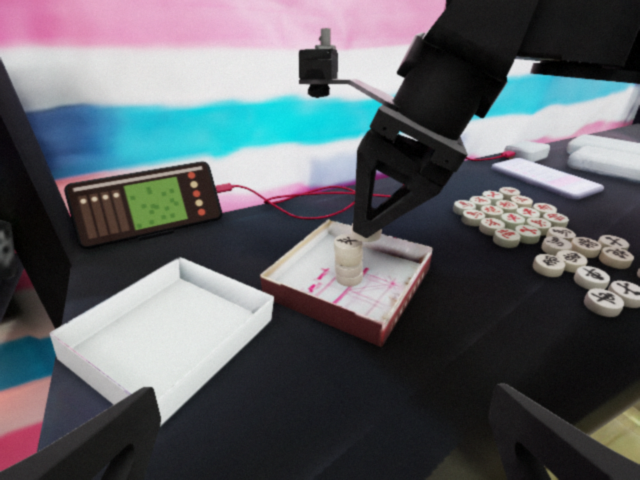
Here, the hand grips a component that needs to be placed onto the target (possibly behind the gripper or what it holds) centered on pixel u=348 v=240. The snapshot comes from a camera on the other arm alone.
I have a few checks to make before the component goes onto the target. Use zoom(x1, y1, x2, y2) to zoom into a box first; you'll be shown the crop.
zoom(290, 160, 420, 290)
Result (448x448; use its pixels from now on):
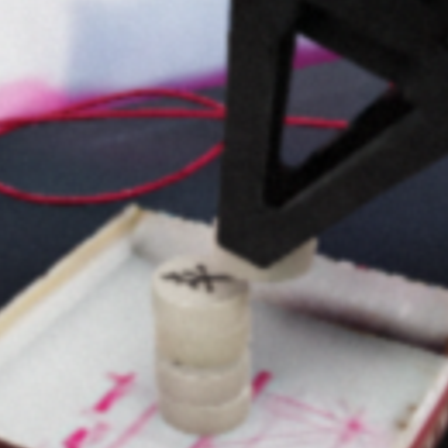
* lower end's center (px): (261, 261)
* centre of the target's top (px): (200, 278)
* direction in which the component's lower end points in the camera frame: [-0.01, 0.90, 0.43]
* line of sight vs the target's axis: 58°
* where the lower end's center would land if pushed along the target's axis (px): (260, 287)
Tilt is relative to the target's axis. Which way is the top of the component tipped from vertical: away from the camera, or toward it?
away
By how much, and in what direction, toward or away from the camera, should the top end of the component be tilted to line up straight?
6° toward the camera
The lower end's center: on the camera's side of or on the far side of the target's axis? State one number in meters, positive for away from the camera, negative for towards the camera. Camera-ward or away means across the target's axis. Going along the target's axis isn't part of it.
-0.0033
